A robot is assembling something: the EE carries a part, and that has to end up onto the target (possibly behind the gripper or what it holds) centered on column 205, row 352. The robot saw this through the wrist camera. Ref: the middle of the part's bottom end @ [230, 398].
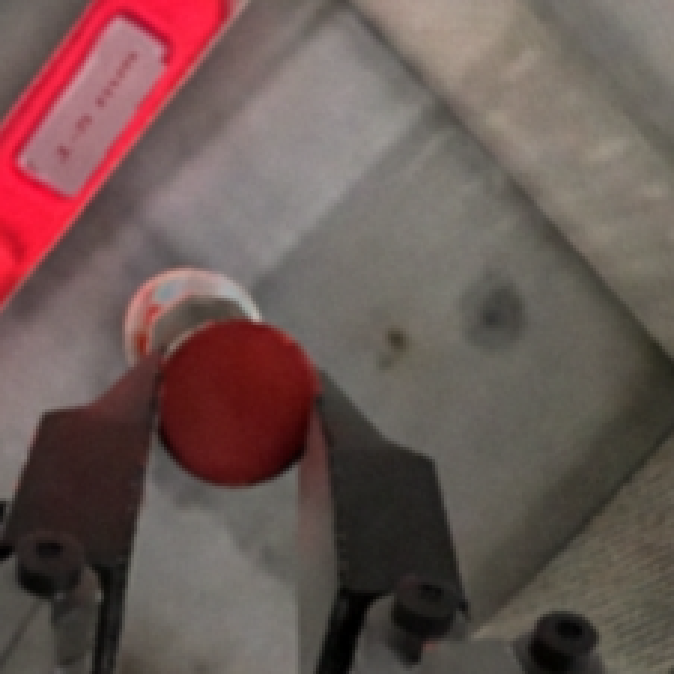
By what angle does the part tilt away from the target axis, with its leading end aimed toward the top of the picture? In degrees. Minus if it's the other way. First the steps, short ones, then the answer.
Leading end at [230, 398]
10 mm back along its center line: [236, 404]
If it were straight, that would be at [237, 408]
The difference has a component of 4.5 px toward the top of the picture
At about 7.27 px/mm, that's 4.5 / 7.27 = 0.6 mm
Its back end leans asin(0.6 / 10) = 3° that way, so its leading end points toward the bottom of the picture
So: -3
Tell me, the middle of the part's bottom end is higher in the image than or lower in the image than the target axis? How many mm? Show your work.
Leading end at [230, 398], target at [205, 352]
Gap along the axis ≈ 8.4 mm
Pushed straight on, it lands at [225, 391]
Its miss has a component of 39.8 px toward the bottom of the picture
Scale that way ≈ 6.54 px/mm
Offset = 39.8 / 6.54 = 6.1 mm
So: lower, 6.1 mm
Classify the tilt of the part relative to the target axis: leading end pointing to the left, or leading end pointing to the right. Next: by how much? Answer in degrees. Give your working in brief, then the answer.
Leading end at [230, 398]
10 mm back along its center line: [236, 404]
If it were straight, that would be at [237, 408]
The difference has a component of 1.2 px to the left
At about 7.45 px/mm, that's 1.2 / 7.45 = 0.2 mm
Its back end leans asin(0.2 / 10) = 1° that way, so its leading end points to the right
So: right, 1 degree
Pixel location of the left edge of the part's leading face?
[150, 399]
